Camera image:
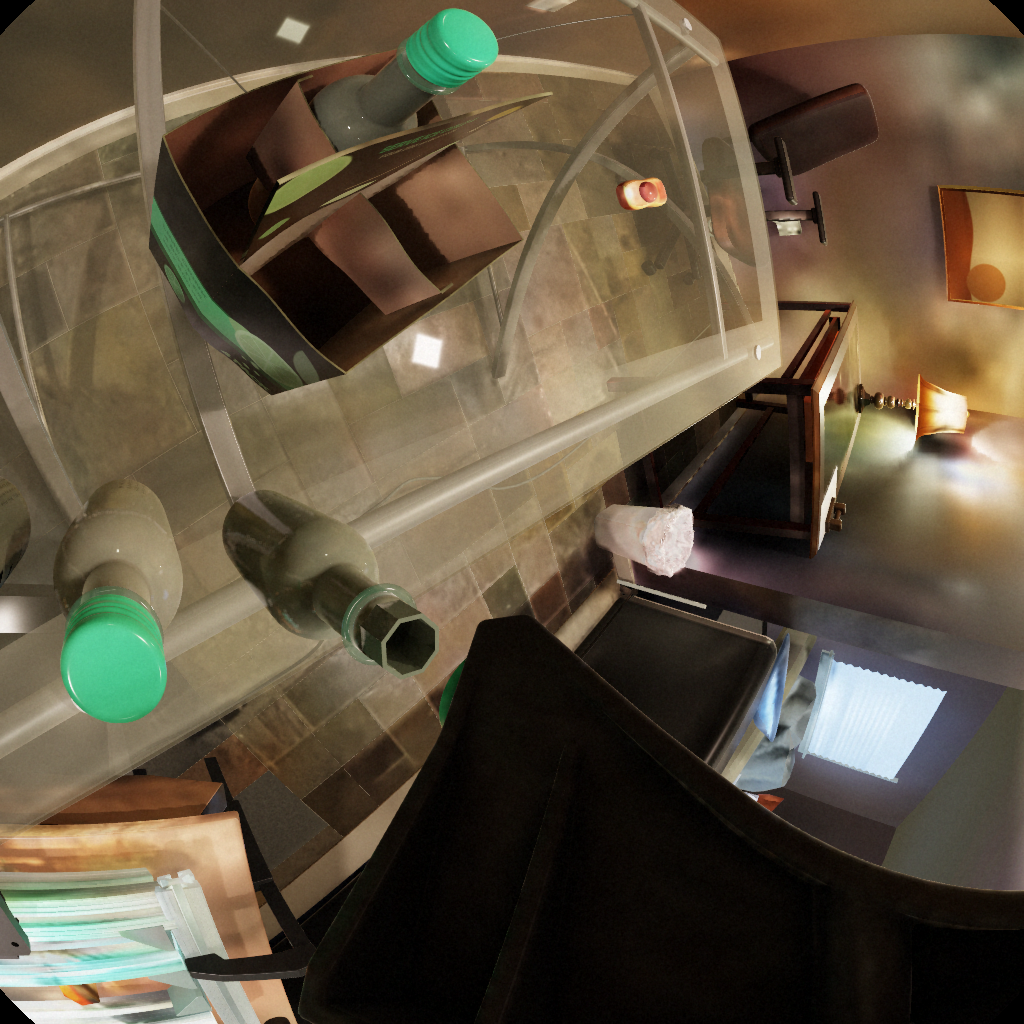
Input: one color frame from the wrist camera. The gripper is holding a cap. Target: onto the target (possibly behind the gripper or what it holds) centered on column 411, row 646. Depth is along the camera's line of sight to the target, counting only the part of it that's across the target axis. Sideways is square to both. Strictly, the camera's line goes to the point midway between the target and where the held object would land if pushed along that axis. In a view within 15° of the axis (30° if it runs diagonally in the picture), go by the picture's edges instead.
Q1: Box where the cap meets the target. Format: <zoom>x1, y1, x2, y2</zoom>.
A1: <zoom>280, 540, 520, 780</zoom>
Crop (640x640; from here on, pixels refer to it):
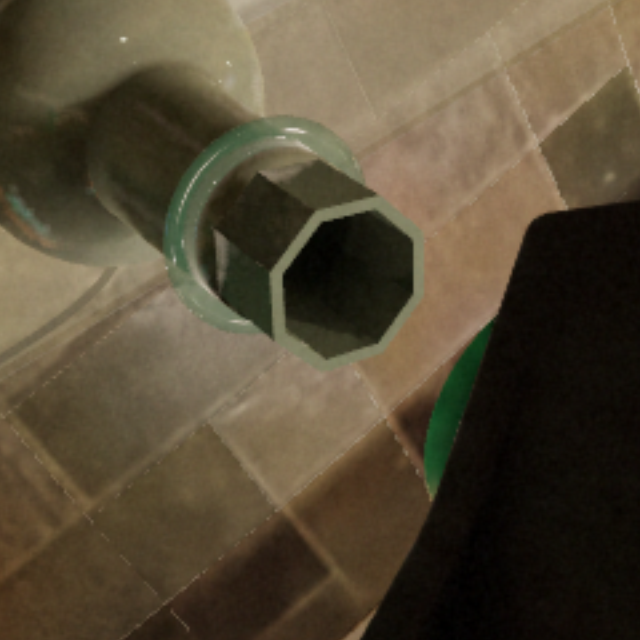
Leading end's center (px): (544, 409)
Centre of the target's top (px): (350, 285)
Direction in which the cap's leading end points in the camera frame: [-0.69, -0.19, 0.70]
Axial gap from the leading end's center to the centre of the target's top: 34 mm
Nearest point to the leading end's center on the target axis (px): (561, 426)
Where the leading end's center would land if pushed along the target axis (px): (333, 268)

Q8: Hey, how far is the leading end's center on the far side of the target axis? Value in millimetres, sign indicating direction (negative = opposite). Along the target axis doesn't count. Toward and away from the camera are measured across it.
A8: -3

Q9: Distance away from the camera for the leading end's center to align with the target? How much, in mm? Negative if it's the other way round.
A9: 3
